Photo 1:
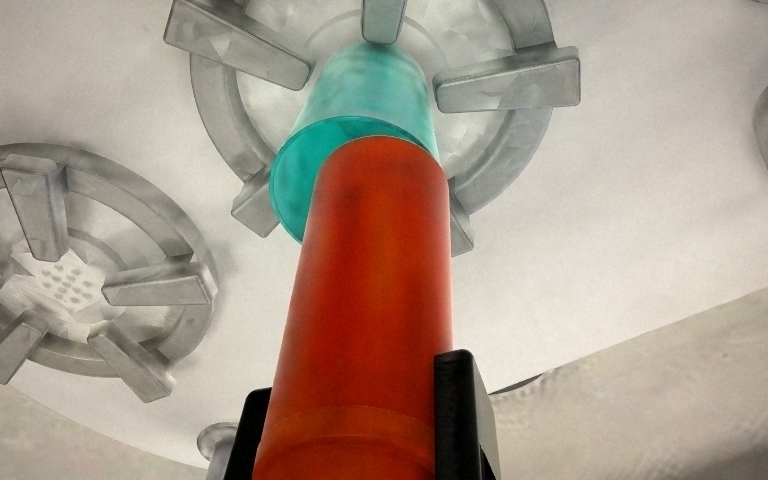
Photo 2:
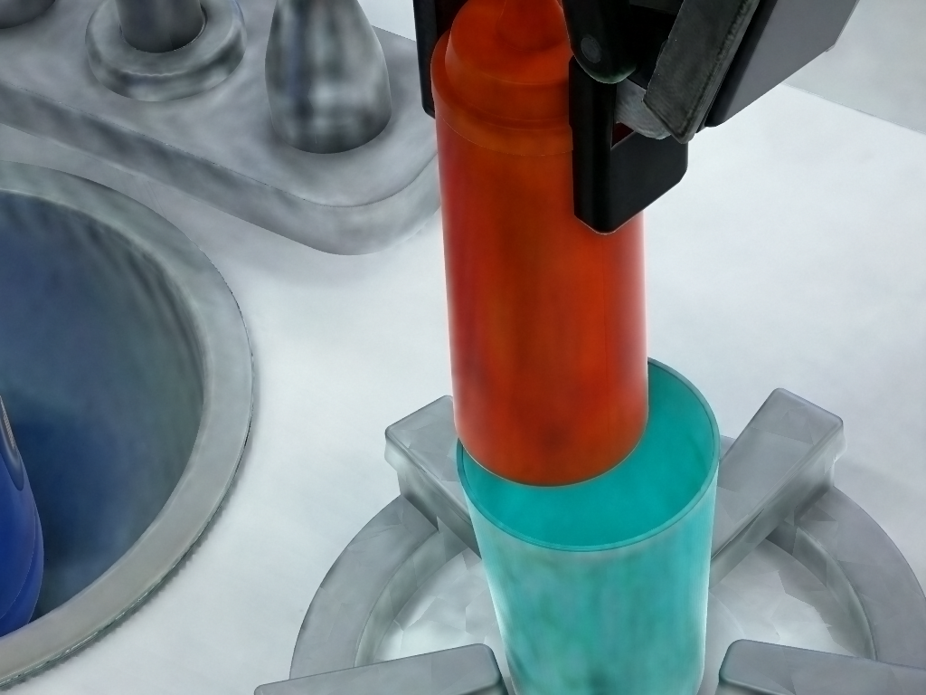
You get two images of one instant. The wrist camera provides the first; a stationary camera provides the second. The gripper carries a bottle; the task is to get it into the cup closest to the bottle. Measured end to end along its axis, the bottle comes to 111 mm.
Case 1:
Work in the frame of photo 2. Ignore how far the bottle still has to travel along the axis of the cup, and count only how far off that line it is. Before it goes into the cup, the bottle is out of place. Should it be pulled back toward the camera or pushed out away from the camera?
Pulled back
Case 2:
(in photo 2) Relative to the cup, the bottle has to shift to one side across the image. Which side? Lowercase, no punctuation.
right
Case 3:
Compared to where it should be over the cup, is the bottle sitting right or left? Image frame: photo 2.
left
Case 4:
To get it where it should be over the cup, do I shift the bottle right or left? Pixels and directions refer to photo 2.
right
